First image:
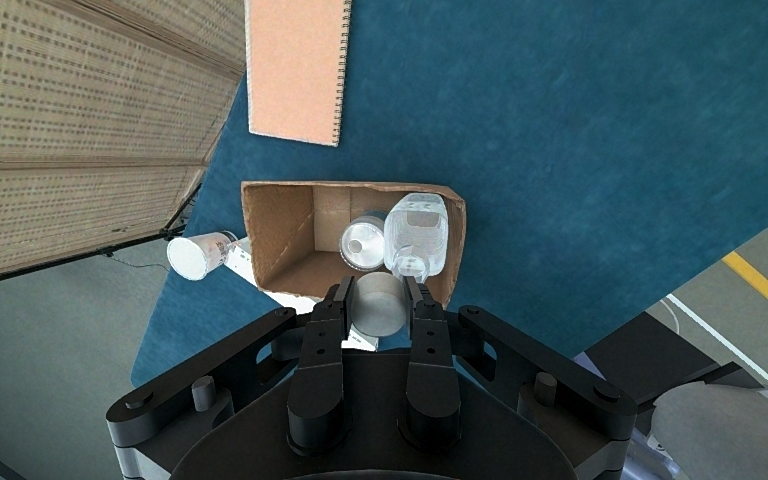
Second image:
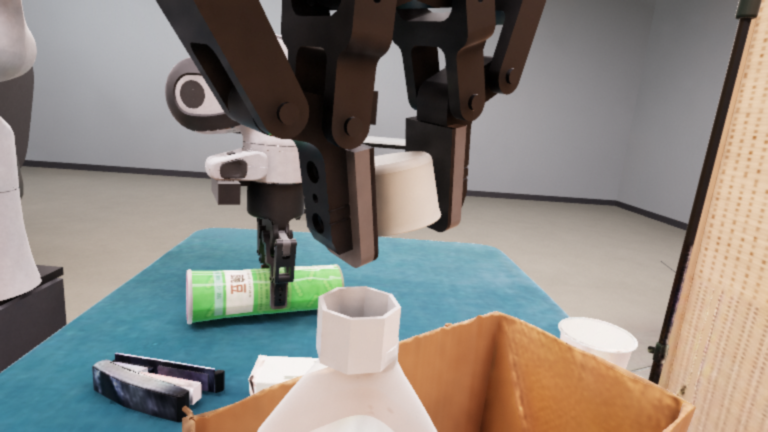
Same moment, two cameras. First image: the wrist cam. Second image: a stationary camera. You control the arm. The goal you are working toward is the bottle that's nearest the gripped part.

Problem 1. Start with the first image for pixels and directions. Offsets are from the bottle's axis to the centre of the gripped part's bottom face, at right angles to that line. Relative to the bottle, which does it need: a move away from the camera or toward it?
toward
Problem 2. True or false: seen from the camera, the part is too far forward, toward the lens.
False
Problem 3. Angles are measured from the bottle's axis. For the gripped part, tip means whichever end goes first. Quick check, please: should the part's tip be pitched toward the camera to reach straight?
No
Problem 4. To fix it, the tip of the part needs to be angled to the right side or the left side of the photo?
It needs to be angled to the right side.
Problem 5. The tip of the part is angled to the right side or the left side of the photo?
It is angled to the left side.
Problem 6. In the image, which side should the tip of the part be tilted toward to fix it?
Right
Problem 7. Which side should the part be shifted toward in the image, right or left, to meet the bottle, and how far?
Right, 14.3 mm
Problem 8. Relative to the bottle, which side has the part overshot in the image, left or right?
Left
